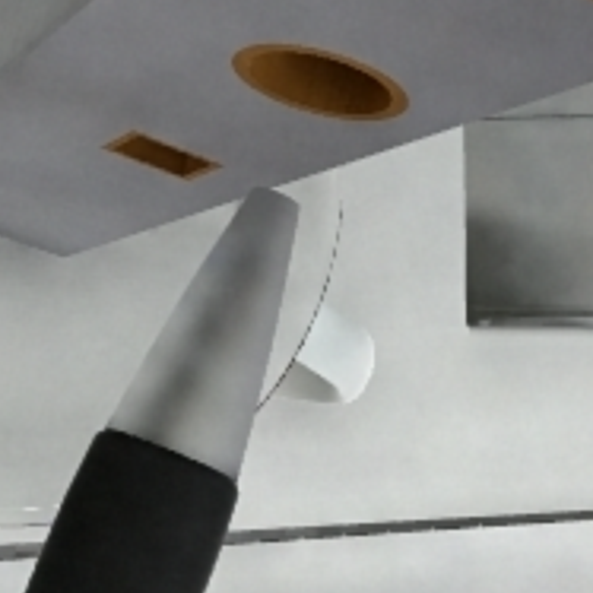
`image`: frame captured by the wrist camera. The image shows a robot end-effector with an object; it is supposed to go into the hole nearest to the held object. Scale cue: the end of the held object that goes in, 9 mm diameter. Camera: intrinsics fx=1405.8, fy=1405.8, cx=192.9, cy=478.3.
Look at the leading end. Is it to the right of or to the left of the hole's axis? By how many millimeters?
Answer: 0.8 mm left

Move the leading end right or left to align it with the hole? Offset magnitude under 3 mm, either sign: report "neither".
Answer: neither

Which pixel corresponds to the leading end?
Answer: (276, 198)

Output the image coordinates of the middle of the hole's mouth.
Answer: (319, 84)

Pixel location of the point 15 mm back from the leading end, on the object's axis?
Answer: (188, 410)

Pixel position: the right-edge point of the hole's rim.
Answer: (391, 103)

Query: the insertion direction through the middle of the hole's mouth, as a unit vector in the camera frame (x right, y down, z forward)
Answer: [0.26, -0.96, 0.06]

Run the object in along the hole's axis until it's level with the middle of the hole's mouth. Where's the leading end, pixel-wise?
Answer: (307, 82)

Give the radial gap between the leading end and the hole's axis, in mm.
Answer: 0.9
